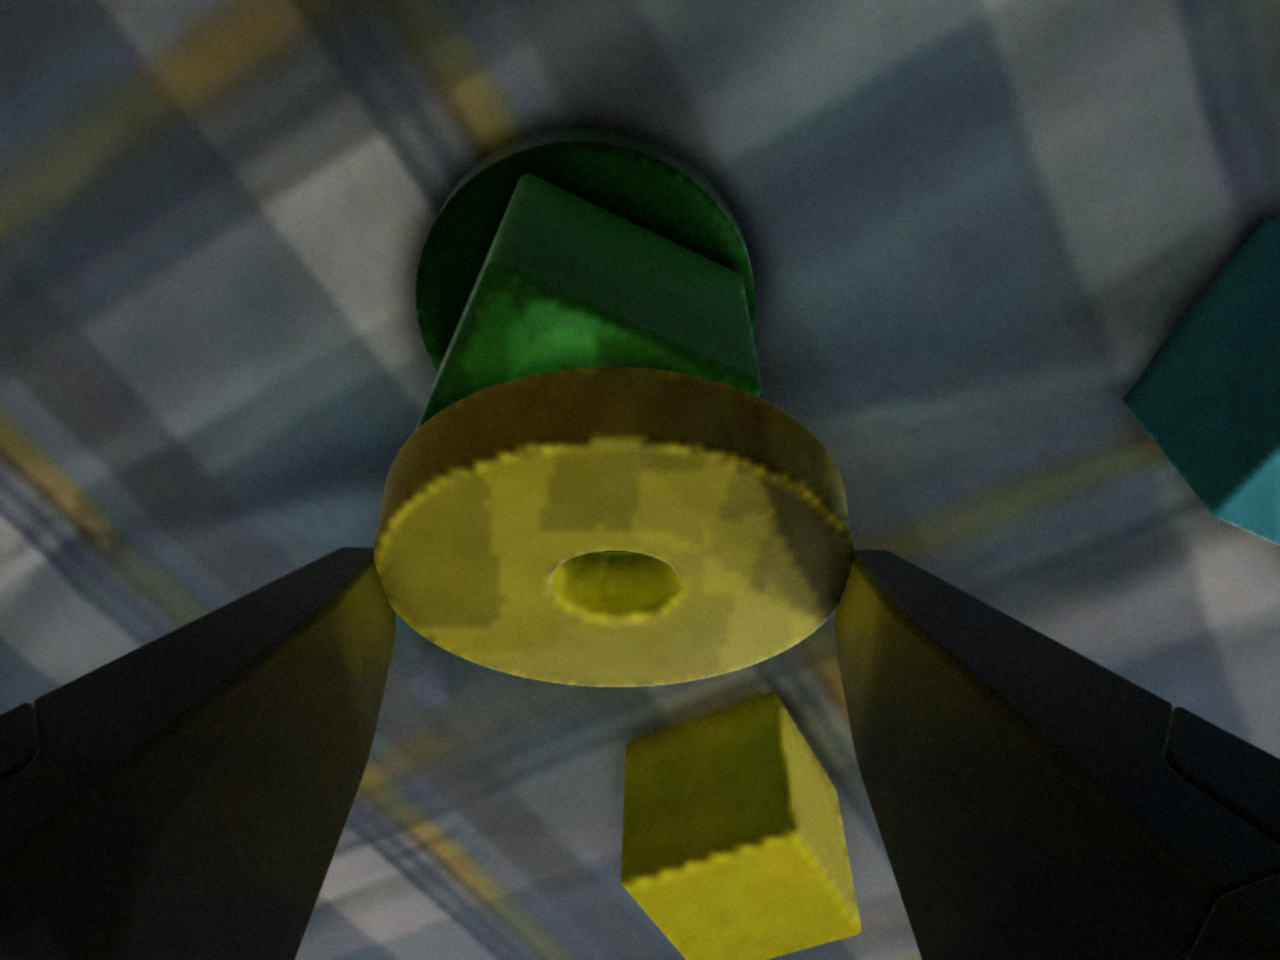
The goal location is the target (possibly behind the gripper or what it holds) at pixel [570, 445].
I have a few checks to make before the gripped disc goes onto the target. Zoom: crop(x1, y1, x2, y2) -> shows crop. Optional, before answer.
crop(180, 180, 900, 900)
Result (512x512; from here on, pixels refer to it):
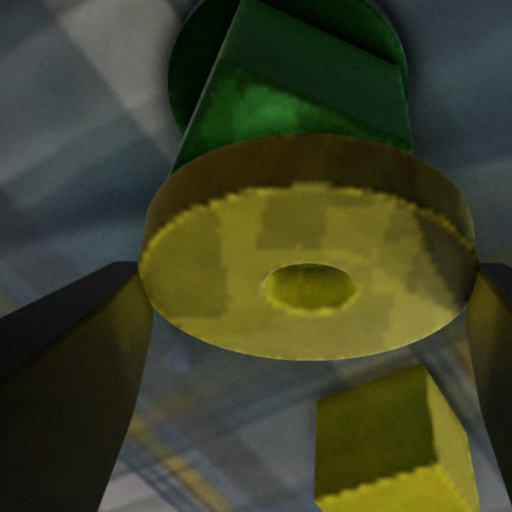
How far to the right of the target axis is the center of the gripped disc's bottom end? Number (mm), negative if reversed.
5
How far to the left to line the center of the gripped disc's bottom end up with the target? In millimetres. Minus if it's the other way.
5
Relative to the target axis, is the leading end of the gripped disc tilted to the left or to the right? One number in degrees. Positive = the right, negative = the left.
-3
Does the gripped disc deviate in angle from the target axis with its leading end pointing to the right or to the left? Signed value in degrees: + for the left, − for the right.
3
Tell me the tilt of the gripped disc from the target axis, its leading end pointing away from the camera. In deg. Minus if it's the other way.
-20
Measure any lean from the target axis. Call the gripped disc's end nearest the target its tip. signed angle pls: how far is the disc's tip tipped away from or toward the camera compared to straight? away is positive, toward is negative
-20°
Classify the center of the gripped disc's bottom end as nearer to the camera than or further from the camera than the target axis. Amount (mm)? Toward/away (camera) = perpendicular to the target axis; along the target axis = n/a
further, 2 mm
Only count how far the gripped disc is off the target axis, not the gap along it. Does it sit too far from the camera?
Yes.
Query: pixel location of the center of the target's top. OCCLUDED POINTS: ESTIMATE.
(277,188)
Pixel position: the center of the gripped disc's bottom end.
(309,240)
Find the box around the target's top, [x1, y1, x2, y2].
[146, 57, 418, 295]
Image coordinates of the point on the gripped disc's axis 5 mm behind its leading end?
(309,271)
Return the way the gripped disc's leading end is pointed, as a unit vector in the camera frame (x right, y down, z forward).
[-0.01, -0.81, 0.59]
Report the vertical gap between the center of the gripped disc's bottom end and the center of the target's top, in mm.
10 mm
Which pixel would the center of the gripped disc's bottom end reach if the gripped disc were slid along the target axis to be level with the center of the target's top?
(312,201)
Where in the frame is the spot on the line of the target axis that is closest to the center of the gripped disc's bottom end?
(272,227)
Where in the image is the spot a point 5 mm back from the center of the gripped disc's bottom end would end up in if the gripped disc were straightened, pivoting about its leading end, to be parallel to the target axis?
(308,262)
